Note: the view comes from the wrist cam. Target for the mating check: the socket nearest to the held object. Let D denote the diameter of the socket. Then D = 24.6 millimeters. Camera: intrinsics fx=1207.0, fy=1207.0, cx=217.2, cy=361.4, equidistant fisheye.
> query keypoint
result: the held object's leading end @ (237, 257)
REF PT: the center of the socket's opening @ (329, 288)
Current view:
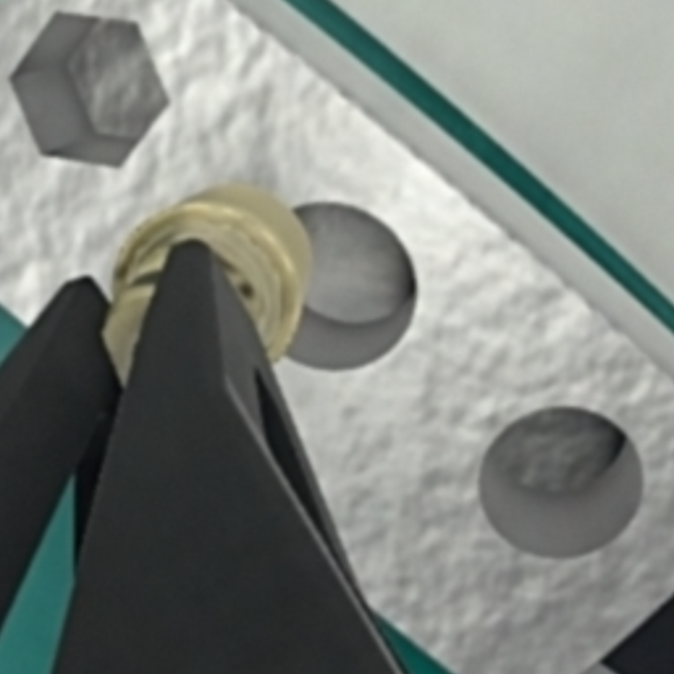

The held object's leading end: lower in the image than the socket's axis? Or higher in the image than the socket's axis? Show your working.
Leading end at (237, 257), socket at (329, 288)
Gap along the axis ≈ 10.0 mm
Pushed straight in, it lands at (252, 240)
Its miss has a component of 42.7 px up in the image
Scale that way ≈ 7.0 px/mm
Offset = 42.7 / 7.0 = 6.1 mm
Answer: Higher
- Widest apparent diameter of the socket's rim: 177 px
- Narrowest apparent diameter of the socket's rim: 165 px
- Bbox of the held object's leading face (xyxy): [163, 183, 312, 329]
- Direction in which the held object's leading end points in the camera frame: [0.22, -0.33, 0.92]
